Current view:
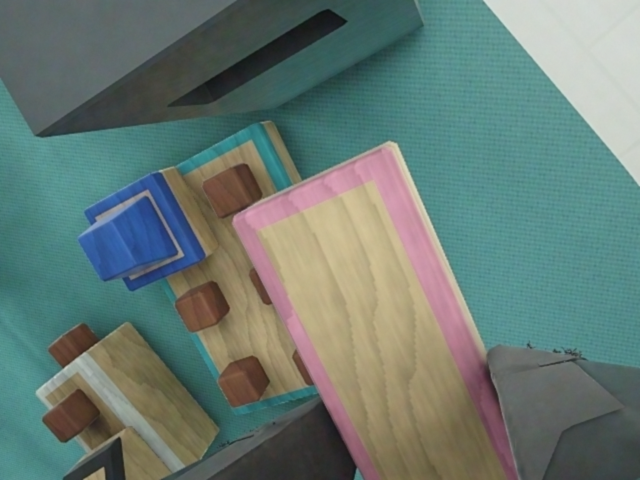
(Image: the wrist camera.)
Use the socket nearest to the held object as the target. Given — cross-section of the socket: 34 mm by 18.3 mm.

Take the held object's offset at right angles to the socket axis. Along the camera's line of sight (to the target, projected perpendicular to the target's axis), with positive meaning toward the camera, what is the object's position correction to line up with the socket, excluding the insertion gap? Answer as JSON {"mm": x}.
{"mm": -4}
